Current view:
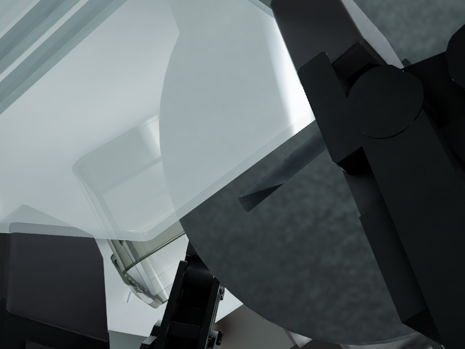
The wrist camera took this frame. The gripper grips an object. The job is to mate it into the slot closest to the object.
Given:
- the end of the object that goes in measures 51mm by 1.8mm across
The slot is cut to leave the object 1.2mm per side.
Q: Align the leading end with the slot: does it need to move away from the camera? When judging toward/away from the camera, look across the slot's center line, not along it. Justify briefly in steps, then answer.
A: Leading end at (249, 163), slot at (320, 141)
Gap along the axis ≈ 33.8 mm
Pushed straight in, it lands at (330, 143)
Its miss has a component of 9.7 px toward the camera
Scale that way ≈ 4.06 px/mm
Offset = 9.7 / 4.06 = 2.4 mm
Final answer: yes

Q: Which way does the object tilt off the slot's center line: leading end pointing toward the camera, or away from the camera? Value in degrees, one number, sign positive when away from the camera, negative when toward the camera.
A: 4

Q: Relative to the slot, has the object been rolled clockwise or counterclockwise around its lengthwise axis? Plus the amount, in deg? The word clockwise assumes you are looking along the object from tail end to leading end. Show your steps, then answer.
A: Across its leading end, its midline runs from (148, 237) to (364, 78)
Matched to the slot, that would run from (149, 239) to (363, 76)
So it's rolled about 1° clockwise
Final answer: clockwise, 1°
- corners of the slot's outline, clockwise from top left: (237, 198), (406, 57), (418, 73), (246, 213)
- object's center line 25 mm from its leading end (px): (158, 138)
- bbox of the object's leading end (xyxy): [146, 74, 367, 241]
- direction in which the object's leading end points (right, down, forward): [0.47, 0.18, 0.86]
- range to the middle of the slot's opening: 14.6 cm
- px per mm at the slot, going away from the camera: 4.0
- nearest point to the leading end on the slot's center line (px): (237, 160)
